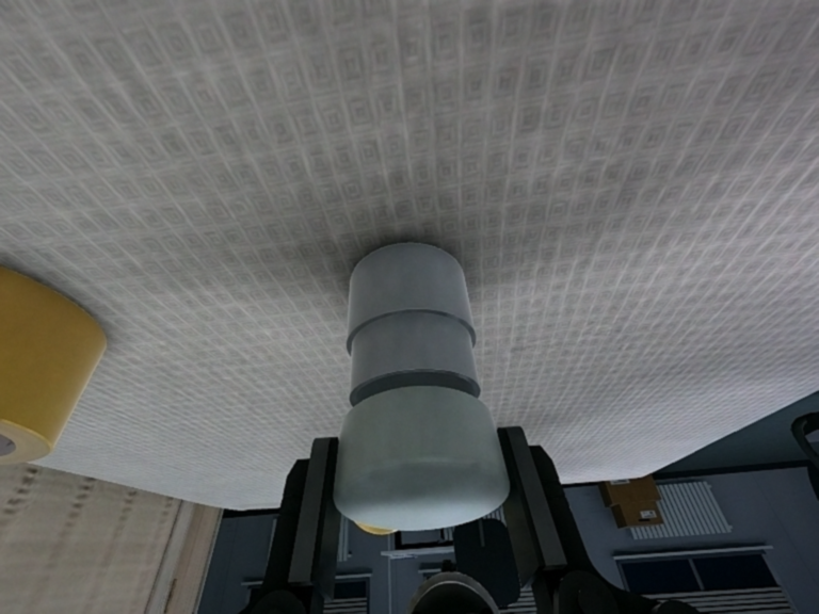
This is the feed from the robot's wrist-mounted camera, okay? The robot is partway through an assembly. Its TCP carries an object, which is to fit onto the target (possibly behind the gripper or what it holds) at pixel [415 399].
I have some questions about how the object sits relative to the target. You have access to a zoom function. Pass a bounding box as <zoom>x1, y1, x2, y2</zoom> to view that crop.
<zoom>310, 320, 550, 560</zoom>
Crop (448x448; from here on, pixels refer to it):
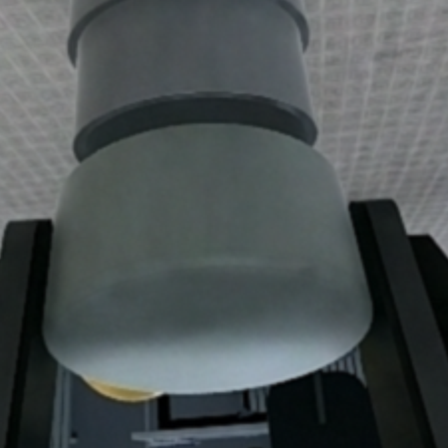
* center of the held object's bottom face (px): (199, 208)
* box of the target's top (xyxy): [72, 92, 317, 189]
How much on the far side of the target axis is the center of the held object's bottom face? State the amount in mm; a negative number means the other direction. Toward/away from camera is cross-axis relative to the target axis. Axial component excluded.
4.6
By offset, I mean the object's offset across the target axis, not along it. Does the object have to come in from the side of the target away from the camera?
Yes
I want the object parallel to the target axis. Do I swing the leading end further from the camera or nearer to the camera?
nearer
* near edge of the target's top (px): (192, 92)
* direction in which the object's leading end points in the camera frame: [-0.05, -0.66, 0.75]
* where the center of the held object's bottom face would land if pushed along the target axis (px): (196, 157)
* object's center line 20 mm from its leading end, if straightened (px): (208, 332)
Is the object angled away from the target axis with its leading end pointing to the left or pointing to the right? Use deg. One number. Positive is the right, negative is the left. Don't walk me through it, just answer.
0
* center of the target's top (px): (195, 148)
